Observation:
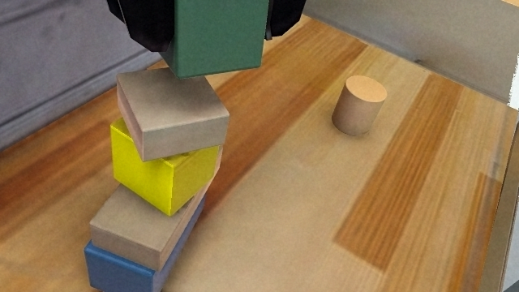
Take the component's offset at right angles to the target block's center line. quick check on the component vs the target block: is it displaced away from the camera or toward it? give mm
away from the camera, 4 mm
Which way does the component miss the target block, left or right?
right
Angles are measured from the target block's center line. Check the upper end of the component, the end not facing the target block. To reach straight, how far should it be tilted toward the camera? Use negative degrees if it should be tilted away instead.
7.6°
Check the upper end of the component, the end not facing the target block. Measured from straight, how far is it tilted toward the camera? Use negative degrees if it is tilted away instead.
-7.6°
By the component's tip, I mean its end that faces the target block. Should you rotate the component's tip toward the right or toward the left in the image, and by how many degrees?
Toward the left, 4.2°
